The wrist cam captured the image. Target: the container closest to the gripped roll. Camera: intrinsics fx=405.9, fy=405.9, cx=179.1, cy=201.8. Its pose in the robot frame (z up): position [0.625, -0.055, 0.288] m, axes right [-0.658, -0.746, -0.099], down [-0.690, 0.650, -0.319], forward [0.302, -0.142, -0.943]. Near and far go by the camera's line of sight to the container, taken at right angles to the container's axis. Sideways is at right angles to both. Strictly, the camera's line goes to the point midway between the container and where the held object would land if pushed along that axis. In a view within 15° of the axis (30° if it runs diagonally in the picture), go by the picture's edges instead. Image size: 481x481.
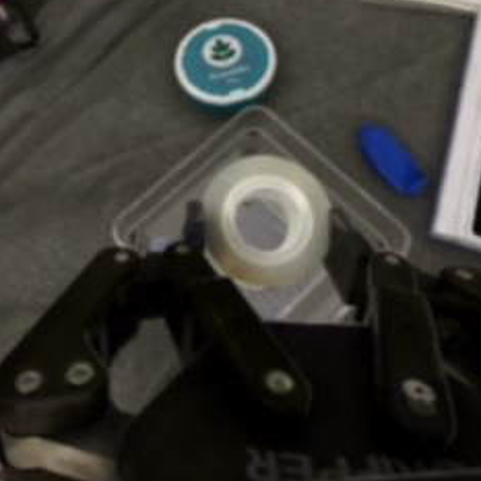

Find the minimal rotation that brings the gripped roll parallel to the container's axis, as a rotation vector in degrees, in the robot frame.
[0, 8, 0]

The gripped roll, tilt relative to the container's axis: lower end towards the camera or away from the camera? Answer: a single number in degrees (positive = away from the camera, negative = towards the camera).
4

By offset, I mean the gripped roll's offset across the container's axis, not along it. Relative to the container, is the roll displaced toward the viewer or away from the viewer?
Away from the viewer

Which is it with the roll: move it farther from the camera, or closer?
Move it closer to the camera, 1.9 mm.

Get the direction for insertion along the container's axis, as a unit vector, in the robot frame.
[0.00, 0.00, -1.00]

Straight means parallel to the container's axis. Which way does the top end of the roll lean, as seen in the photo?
Right

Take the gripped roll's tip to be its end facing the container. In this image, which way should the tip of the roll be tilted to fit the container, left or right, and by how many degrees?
Right, 7 degrees
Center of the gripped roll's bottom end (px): [257, 226]
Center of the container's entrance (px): [255, 233]
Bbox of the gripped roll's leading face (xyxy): [197, 168, 318, 288]
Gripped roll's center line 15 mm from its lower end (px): [264, 220]
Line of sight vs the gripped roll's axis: 14 degrees
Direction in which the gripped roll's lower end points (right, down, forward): [0.01, 0.22, 0.98]
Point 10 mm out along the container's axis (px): [257, 227]

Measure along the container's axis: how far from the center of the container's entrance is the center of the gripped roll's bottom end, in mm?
Can't tell exactly from this far: probably 0 to 10 mm. A closer look would help.
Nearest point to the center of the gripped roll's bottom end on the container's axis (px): [256, 230]
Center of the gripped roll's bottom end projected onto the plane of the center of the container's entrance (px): [257, 229]
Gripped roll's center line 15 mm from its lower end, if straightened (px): [260, 216]
